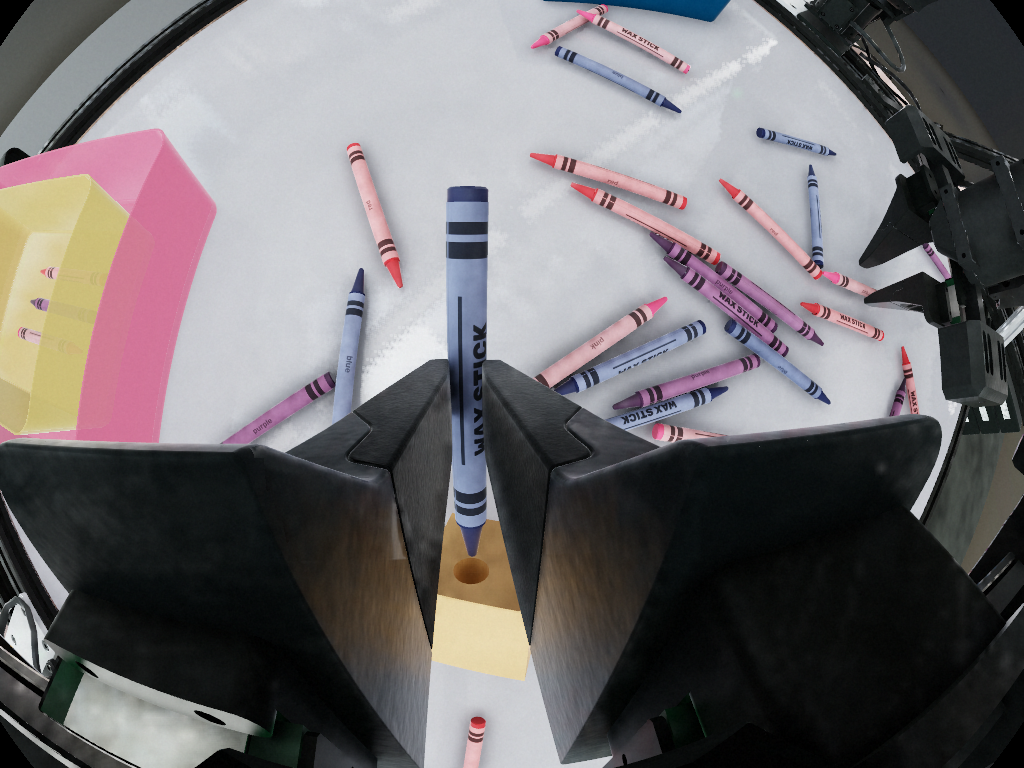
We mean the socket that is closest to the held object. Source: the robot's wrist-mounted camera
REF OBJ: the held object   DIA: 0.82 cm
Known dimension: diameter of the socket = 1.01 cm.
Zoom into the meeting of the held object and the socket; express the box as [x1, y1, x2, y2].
[410, 460, 550, 600]
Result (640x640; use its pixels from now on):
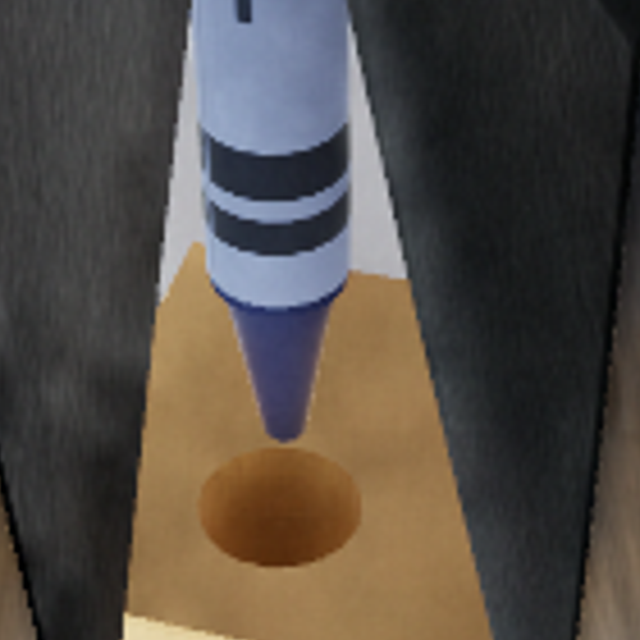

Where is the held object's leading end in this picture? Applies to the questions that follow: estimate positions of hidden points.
(285, 432)

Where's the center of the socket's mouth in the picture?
(279, 506)

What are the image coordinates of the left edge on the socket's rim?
(197, 508)

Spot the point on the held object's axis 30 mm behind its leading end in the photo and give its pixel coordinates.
(271, 37)

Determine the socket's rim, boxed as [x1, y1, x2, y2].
[198, 447, 361, 567]

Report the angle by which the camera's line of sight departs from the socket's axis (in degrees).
41°

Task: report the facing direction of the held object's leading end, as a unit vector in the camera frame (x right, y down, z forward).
[-0.03, 0.92, 0.39]

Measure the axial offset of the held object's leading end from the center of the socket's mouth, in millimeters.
4 mm

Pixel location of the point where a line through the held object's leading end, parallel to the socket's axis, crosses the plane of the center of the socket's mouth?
(287, 477)

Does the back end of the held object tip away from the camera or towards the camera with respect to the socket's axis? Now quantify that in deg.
0°

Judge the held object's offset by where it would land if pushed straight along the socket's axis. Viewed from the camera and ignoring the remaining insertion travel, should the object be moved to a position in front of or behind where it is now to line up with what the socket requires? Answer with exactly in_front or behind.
in_front

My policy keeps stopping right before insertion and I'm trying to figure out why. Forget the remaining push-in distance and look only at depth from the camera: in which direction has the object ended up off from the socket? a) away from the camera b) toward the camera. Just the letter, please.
a
